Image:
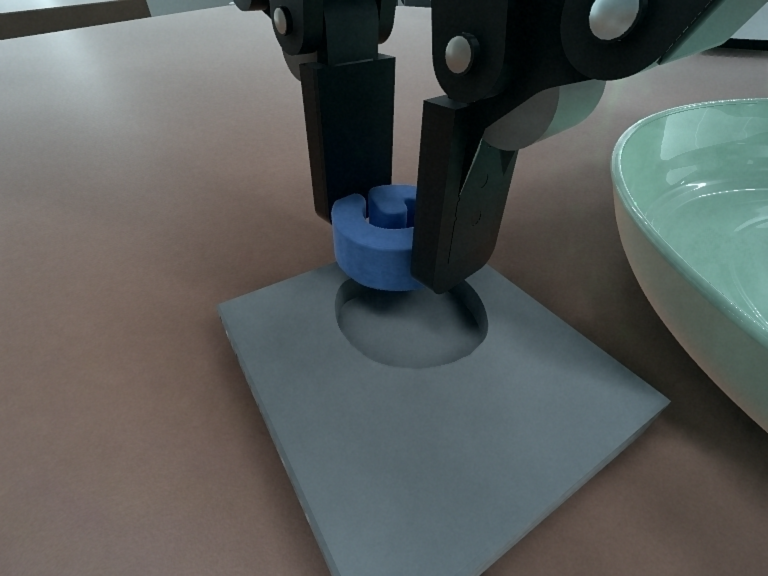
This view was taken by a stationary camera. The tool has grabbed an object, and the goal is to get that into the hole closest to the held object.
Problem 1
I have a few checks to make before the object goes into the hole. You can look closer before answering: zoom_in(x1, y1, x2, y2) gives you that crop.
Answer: zoom_in(250, 130, 550, 430)
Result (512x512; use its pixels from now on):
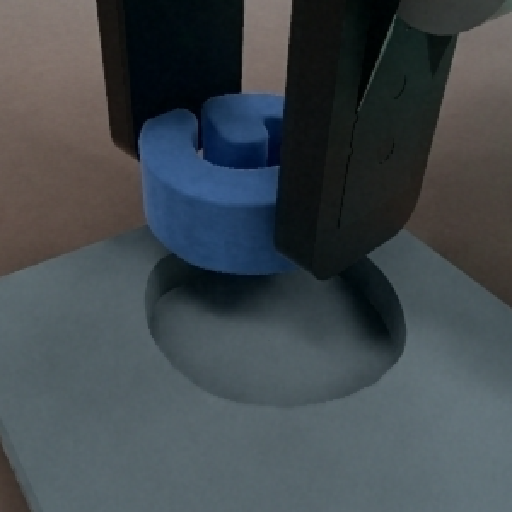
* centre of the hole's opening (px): (271, 304)
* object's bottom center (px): (245, 211)
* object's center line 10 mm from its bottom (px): (247, 154)
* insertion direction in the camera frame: [0.00, 0.75, 0.66]
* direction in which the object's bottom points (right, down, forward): [-0.01, 0.76, 0.65]
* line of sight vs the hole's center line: 45.7°
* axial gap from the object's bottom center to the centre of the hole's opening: 2.4 mm
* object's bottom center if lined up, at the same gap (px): (271, 292)
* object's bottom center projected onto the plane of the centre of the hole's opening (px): (245, 223)
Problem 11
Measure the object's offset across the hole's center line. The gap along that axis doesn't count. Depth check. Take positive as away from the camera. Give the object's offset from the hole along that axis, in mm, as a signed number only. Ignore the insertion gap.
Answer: +17.9
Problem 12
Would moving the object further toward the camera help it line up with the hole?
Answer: Yes
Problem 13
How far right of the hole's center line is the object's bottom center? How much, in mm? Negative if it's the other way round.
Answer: -4.3
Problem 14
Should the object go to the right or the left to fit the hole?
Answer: It should go to the right.
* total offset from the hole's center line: 18.4 mm
